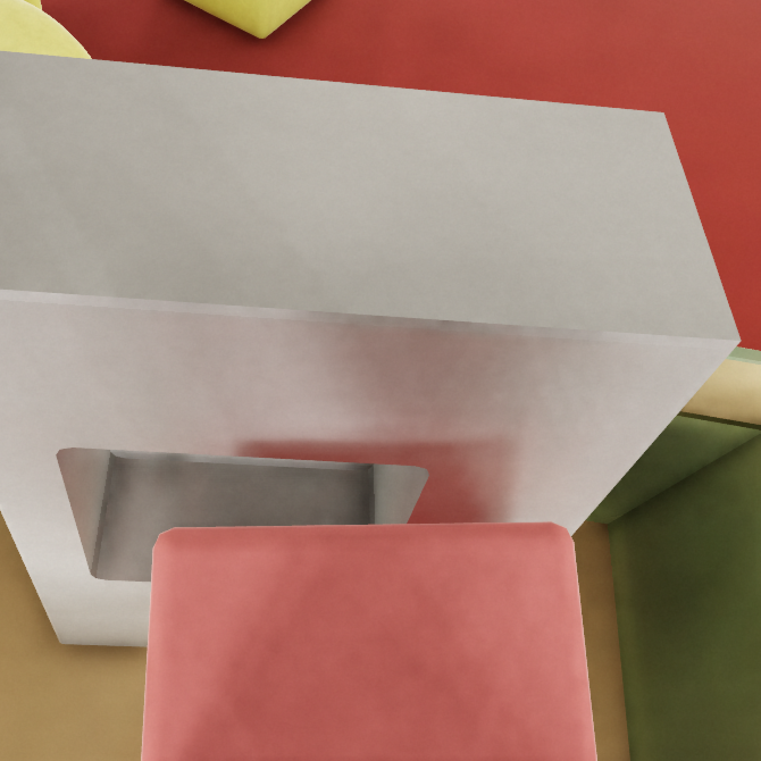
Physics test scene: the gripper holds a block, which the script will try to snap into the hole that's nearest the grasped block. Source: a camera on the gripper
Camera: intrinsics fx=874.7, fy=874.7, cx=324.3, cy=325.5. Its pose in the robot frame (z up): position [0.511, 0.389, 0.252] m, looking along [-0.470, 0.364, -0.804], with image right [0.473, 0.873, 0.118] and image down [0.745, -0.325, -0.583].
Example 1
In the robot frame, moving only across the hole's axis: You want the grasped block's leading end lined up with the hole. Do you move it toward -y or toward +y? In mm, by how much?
19 mm -y
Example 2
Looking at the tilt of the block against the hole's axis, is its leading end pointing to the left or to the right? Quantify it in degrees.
1° left
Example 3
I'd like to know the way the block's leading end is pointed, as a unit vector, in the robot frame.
[-0.87, 0.42, 0.26]
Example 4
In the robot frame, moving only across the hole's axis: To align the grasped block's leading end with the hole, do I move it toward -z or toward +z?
-z
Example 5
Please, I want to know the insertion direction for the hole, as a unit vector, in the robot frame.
[-0.88, 0.48, 0.00]
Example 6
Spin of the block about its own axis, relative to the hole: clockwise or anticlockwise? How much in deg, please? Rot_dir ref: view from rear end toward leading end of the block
8° anticlockwise
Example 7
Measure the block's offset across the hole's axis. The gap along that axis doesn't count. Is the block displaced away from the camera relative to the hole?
No
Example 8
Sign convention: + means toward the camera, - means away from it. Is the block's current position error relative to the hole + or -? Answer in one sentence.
The error is +.
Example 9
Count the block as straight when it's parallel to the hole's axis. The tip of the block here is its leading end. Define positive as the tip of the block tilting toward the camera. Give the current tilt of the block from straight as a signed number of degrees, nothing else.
16
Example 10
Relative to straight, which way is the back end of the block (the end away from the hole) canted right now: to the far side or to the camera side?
Far side
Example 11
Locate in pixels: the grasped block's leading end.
(360, 545)
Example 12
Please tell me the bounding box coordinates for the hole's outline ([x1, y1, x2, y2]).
[53, 446, 433, 591]
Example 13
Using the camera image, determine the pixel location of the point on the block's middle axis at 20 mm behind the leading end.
(363, 665)
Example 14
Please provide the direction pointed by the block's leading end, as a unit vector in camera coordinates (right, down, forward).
[-0.01, -0.94, 0.35]
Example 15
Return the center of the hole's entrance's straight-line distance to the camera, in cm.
17.7 cm
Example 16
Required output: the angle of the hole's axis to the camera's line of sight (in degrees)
67
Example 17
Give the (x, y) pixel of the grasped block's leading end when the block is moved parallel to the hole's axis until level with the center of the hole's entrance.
(359, 502)
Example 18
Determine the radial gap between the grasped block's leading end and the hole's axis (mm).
26
